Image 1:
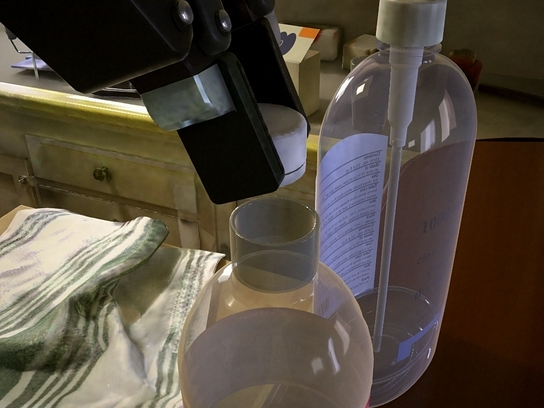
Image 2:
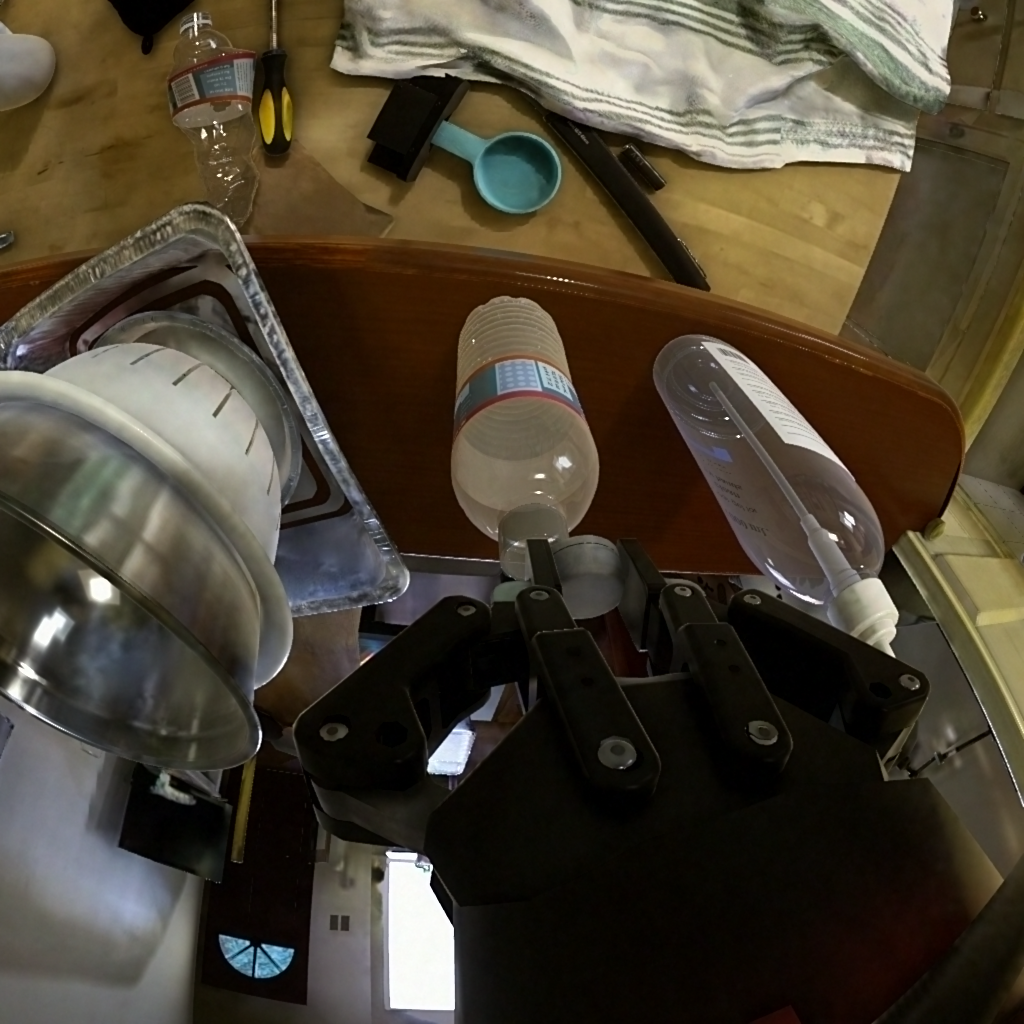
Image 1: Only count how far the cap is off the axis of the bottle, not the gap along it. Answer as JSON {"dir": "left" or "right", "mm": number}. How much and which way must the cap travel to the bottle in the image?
{"dir": "right", "mm": 3.7}
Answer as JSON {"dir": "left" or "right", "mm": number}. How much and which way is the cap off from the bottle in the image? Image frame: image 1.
{"dir": "left", "mm": 3.7}
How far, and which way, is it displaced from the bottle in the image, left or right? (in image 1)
3.7 mm left
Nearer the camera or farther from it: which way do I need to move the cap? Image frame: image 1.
Nearer the camera.
